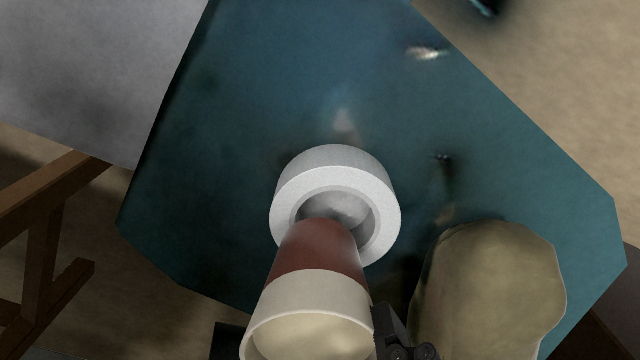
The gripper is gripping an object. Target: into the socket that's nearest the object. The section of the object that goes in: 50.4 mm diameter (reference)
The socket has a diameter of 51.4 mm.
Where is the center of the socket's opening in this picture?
(334, 225)
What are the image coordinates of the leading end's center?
(318, 244)
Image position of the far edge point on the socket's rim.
(333, 255)
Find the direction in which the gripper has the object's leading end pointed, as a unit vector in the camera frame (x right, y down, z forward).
[0.03, -0.47, 0.88]
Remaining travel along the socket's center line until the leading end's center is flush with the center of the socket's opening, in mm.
9.6 mm
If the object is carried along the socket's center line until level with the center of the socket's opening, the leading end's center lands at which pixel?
(319, 235)
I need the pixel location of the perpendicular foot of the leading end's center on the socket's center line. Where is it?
(334, 234)
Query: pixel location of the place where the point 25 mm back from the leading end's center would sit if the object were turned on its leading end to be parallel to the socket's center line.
(317, 274)
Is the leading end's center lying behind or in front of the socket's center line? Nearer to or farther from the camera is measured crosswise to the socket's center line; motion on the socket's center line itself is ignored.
Behind
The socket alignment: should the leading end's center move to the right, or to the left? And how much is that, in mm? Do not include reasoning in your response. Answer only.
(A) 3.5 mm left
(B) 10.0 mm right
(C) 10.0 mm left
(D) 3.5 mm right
B
